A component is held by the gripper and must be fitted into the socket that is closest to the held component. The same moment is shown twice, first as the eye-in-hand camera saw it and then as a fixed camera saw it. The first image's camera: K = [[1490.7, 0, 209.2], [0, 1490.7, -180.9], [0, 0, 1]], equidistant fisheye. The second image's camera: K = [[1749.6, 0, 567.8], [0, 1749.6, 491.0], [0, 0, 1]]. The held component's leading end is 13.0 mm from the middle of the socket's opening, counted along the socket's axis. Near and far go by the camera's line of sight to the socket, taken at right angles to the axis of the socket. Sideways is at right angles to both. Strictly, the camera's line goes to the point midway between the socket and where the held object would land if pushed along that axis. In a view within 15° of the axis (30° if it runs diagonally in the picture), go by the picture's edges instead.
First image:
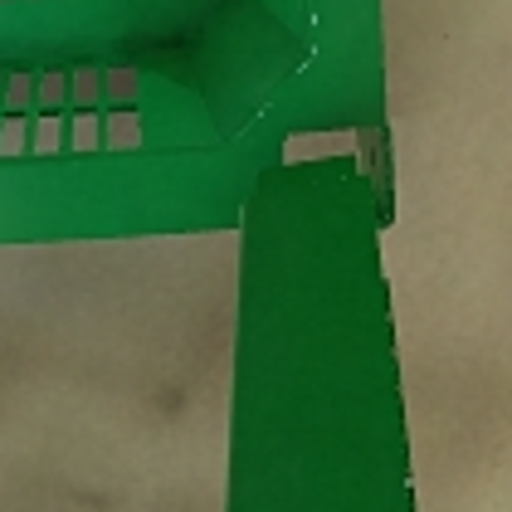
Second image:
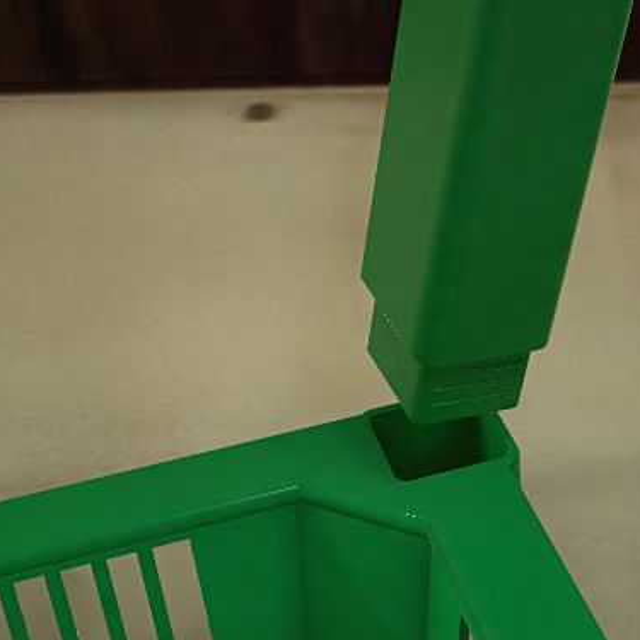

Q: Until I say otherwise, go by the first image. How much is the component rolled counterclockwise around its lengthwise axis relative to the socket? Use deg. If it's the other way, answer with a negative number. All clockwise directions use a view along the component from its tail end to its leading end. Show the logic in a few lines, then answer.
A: Across its leading end, its midline runs from (262, 213) to (364, 197)
Matched to the socket, that would run from (261, 208) to (364, 203)
So it's rolled about 7° counterclockwise
Final answer: 7
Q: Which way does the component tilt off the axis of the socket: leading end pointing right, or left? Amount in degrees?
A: Right, 11°
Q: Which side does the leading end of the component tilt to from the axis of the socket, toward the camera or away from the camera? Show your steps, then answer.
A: Leading end at (313, 206)
50 mm back along its center line: (320, 393)
If it were straight, that would be at (368, 318)
The difference has a component of 49.1 px away from the camera
At about 7.52 px/mm, that's 49.1 / 7.52 = 6.5 mm
Its tail end leans asin(6.5 / 50) = 7° that way, so its leading end points toward the camera
Final answer: Toward
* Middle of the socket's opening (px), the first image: (335, 179)
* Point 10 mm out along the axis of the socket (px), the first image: (345, 196)
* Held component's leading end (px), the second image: (444, 379)
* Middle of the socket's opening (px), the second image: (437, 434)
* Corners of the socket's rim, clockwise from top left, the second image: (365, 415), (474, 389), (511, 454), (398, 483)
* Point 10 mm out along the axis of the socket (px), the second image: (432, 376)
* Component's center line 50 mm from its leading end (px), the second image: (512, 39)
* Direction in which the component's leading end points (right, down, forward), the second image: [-0.20, 0.72, 0.66]
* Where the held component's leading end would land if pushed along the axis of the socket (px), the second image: (450, 456)
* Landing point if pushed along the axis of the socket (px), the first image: (302, 183)
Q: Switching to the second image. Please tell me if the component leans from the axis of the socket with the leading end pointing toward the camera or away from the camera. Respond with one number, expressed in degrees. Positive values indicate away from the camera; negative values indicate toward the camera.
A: 4
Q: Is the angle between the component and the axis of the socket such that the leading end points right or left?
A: Left
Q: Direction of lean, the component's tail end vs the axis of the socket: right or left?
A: Right
